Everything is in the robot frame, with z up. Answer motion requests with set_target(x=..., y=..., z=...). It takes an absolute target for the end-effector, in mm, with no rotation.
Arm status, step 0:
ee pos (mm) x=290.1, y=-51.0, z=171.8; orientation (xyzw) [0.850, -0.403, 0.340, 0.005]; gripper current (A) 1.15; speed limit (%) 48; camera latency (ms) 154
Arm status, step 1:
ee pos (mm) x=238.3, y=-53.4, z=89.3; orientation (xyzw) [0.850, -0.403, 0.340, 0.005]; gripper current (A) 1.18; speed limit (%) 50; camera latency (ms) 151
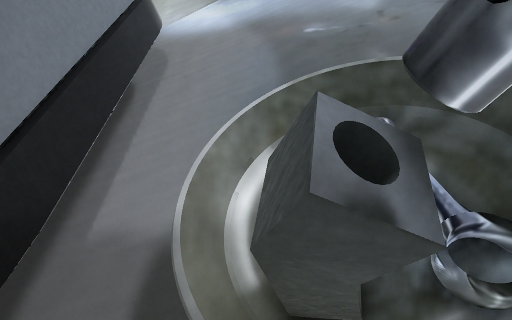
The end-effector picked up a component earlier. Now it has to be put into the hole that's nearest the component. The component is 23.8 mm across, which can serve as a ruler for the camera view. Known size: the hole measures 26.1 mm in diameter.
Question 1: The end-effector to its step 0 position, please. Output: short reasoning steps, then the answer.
Now at x=238.3, y=-53.4, z=89.3
Move by x=51.8, y=2.4, z=82.5
x: 238.3 + 51.8 = 290.1
y: -53.4 + 2.4 = -51.0
z: 89.3 + 82.5 = 171.8
Answer: set_target(x=290.1, y=-51.0, z=171.8)
